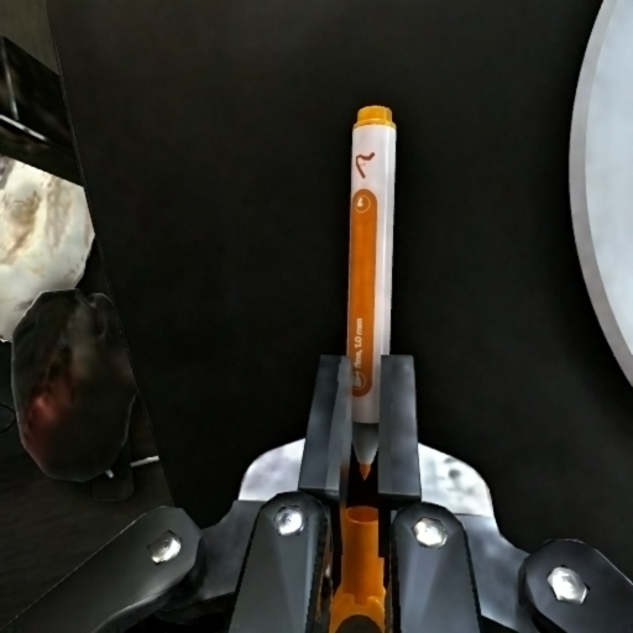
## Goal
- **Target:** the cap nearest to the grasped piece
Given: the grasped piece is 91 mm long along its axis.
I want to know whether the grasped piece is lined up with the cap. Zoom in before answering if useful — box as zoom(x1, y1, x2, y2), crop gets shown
zoom(270, 360, 460, 550)
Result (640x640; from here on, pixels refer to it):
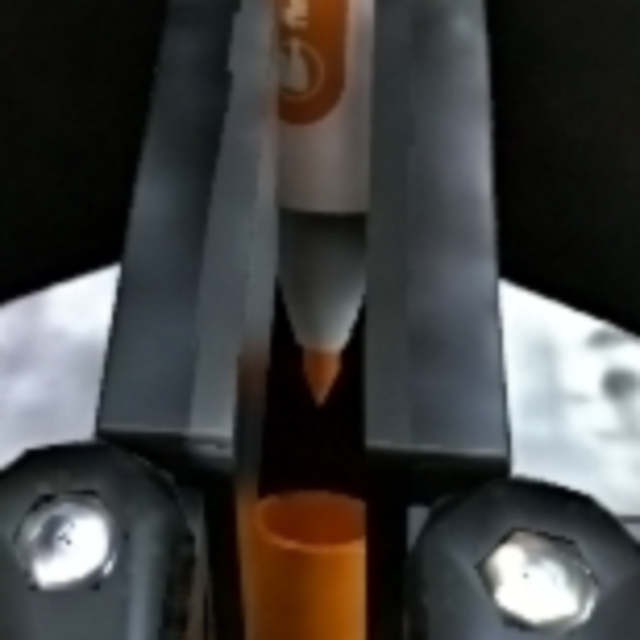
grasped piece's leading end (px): [319, 409]
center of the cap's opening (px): [316, 519]
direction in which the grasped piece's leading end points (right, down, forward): [-0.02, 1.00, 0.04]
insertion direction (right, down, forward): [-0.02, 1.00, 0.02]
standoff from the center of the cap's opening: 7.3 mm
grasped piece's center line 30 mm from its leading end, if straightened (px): [328, 6]
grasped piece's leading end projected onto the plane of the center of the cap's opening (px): [317, 506]
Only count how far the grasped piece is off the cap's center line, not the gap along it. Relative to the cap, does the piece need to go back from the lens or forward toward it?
Forward toward the lens, 2.3 mm.
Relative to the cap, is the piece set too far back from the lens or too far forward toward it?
Too far back from the lens, 2.3 mm.
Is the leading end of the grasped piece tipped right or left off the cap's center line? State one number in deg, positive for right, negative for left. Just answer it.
0
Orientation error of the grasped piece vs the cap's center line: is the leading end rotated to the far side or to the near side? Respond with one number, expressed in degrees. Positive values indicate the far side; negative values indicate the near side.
1
